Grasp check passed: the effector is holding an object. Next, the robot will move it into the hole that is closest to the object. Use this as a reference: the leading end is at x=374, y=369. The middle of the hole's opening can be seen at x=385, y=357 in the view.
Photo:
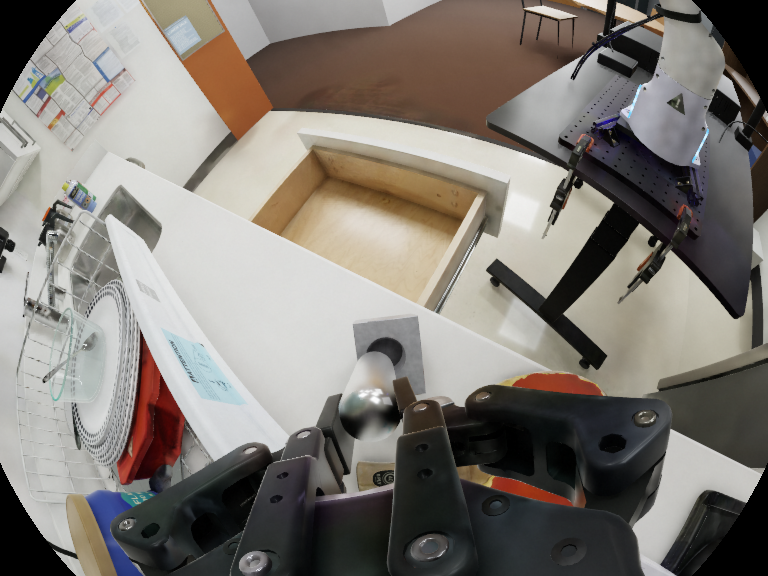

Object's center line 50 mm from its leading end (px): x=372, y=389
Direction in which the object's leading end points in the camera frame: [-0.01, 0.07, 1.00]

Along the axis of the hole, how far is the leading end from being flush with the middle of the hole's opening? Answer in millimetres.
Can't tell exactly when looking along the axis: roughly 0 to 18 mm. A side view would help.
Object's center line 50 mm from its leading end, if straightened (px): x=375, y=391
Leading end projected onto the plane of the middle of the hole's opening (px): x=374, y=367

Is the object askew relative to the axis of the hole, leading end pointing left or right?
Right

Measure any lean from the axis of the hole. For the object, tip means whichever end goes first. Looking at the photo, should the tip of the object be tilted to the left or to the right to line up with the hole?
To the left.

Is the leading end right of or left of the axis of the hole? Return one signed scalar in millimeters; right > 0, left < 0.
-7.8

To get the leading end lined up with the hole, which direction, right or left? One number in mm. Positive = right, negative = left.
7.8

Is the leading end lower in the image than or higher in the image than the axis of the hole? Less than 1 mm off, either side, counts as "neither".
Lower
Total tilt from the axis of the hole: 2 deg
